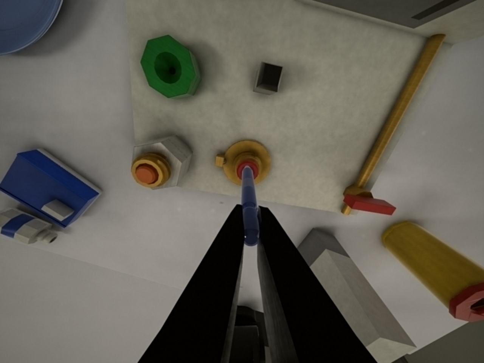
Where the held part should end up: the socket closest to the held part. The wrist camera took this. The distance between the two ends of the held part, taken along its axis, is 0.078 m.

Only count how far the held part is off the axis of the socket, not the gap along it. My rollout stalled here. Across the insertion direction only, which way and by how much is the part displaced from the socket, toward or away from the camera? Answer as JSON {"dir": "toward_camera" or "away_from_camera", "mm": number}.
{"dir": "toward_camera", "mm": 5.4}
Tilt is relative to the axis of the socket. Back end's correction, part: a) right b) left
a
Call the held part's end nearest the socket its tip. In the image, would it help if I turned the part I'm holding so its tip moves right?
No
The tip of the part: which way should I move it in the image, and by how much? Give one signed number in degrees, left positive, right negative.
2°
